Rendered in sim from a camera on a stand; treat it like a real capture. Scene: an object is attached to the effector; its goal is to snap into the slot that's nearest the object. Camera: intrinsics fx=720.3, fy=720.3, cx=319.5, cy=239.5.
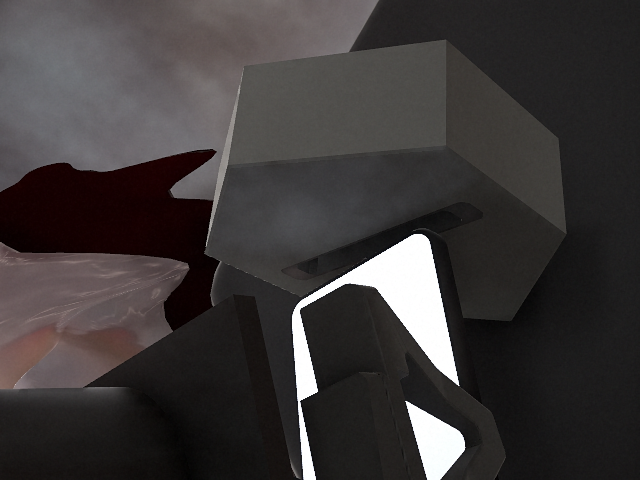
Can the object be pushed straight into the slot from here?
No. Swing the object's back end 10 deg left and 6 deg to the far side, pivoting on its leading end. Shift the object 4 mm right and 2 mm to the near side. Then guide it straight in.
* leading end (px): [360, 266]
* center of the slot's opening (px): [372, 246]
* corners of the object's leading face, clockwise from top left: [294, 298], [420, 223], [434, 230], [309, 303]
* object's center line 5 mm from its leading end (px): [361, 277]
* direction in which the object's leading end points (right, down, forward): [-0.09, -0.83, 0.55]
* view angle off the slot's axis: 63 deg
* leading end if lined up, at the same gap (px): [371, 265]
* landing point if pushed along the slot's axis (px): [361, 247]
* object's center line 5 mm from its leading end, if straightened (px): [359, 278]
